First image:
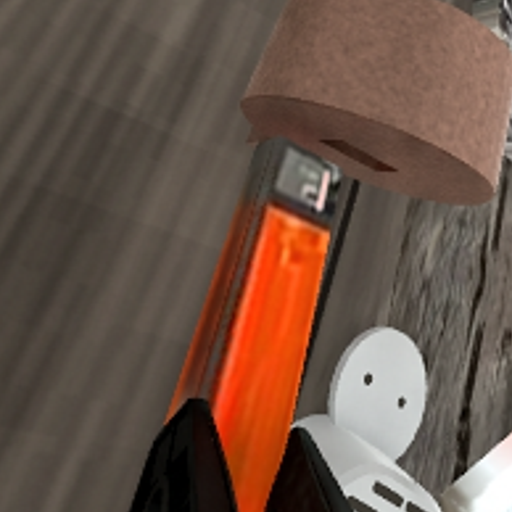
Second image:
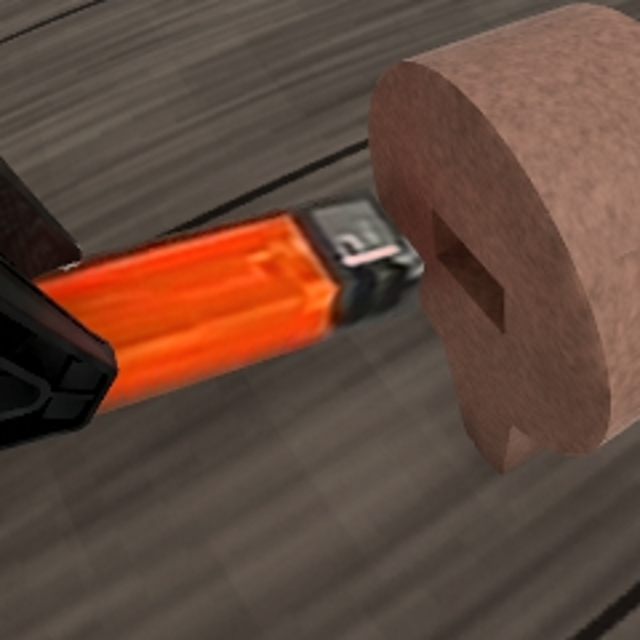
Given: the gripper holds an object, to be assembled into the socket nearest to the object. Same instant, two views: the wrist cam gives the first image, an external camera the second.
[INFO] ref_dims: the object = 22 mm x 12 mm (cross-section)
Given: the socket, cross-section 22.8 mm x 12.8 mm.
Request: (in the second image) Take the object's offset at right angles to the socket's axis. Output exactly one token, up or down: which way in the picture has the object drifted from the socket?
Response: up
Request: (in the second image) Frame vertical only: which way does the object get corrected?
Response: Toward the bottom
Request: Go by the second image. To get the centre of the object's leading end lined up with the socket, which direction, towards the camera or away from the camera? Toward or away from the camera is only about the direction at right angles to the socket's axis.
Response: towards
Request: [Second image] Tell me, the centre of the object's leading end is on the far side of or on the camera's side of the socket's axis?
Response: far side
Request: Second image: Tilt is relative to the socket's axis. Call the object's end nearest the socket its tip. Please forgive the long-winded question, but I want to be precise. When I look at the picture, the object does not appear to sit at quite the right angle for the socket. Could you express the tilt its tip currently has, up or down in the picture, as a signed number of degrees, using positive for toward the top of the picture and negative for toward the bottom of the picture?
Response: -9°
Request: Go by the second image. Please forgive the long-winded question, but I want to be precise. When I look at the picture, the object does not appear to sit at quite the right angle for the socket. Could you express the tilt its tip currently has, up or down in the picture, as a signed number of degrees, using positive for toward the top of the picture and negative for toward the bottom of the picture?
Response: -9°
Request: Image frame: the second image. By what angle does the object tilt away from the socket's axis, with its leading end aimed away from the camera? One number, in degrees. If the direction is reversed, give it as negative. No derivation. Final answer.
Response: 10
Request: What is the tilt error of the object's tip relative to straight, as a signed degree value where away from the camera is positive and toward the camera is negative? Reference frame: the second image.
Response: +10°
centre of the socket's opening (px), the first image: (359, 156)
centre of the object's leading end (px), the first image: (299, 156)
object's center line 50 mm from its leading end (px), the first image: (242, 374)
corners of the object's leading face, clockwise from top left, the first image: (256, 144), (280, 134), (343, 169), (317, 176)
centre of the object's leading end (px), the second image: (390, 247)
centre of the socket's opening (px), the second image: (467, 271)
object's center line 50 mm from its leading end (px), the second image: (133, 320)
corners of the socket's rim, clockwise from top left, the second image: (431, 206), (504, 289), (505, 336), (435, 255)
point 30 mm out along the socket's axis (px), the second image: (316, 349)
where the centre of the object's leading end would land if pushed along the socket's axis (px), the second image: (422, 232)
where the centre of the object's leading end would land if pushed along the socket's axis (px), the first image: (308, 133)
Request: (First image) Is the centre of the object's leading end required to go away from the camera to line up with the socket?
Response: yes
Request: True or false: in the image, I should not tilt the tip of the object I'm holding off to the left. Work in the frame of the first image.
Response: True
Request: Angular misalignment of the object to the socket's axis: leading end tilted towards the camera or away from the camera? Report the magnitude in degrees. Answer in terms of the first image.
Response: away, 12°
